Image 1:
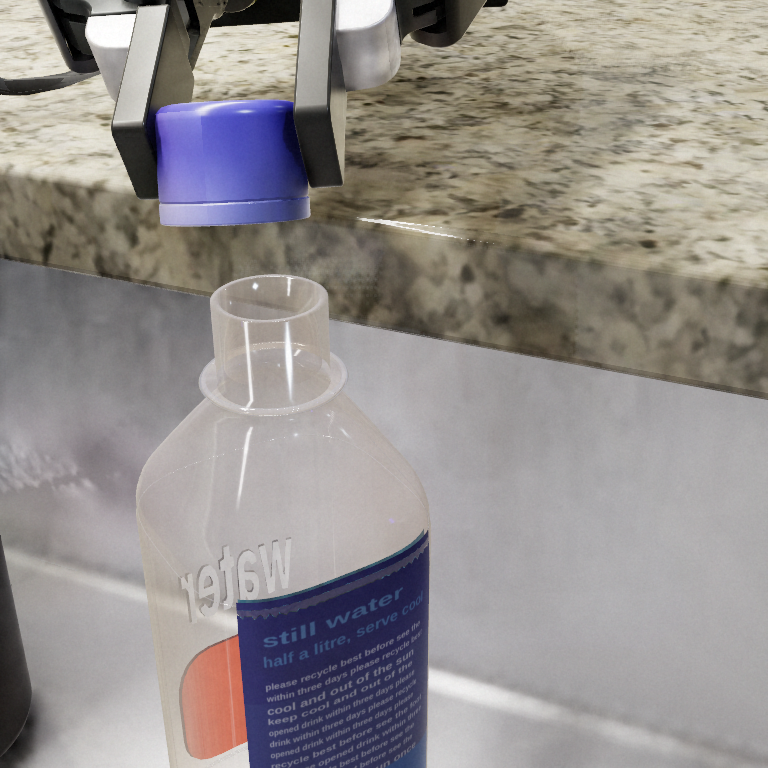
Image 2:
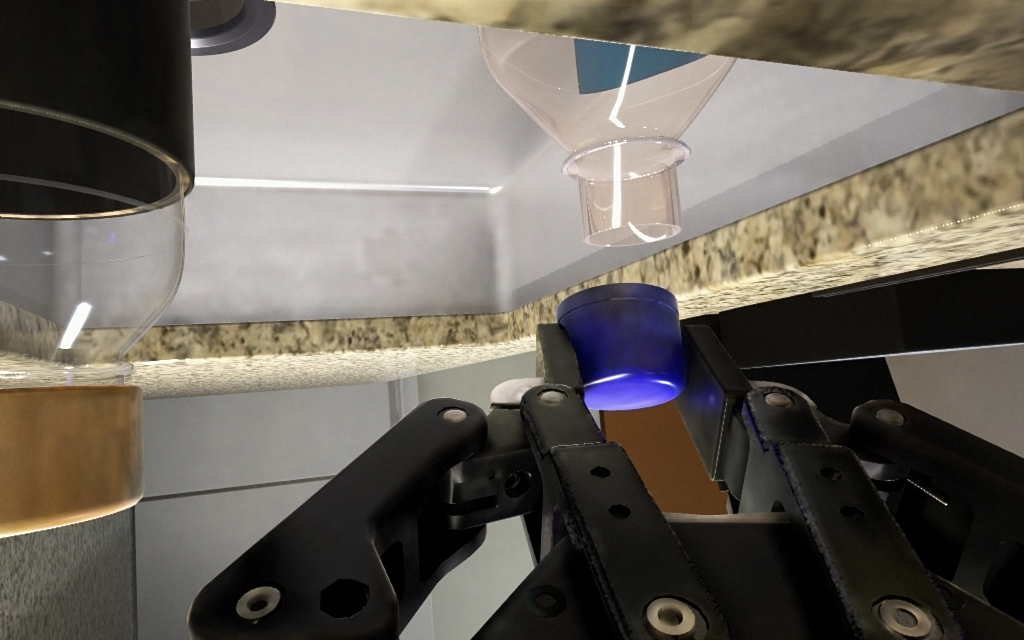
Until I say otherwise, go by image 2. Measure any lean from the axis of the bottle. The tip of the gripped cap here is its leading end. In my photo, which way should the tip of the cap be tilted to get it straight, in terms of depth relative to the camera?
Toward the camera

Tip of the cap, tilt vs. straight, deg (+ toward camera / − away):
-17°

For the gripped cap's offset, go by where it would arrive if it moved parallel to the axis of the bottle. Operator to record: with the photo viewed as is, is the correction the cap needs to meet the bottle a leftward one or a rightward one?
Rightward

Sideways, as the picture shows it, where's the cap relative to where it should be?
Too far left
